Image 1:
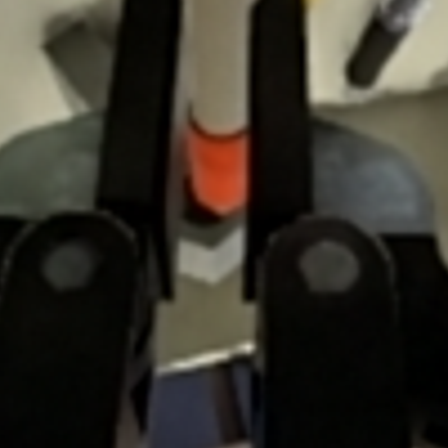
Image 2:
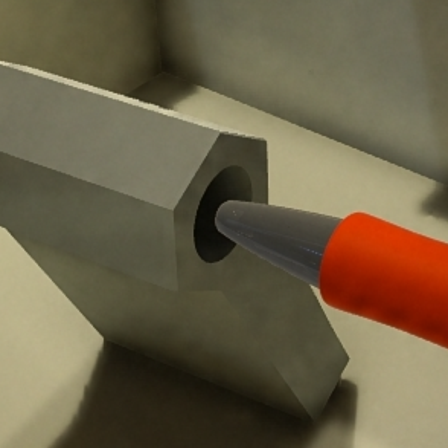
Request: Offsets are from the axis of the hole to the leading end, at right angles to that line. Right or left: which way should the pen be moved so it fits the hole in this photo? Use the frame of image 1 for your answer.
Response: left
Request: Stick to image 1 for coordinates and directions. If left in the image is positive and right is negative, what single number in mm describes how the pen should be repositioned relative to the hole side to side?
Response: +4.3 mm
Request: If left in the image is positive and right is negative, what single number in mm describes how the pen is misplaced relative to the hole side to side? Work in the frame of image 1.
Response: -4.3 mm
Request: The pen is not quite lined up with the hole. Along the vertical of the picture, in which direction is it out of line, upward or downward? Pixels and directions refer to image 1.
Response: Downward
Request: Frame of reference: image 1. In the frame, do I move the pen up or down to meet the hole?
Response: up
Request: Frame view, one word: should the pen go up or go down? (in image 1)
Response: up
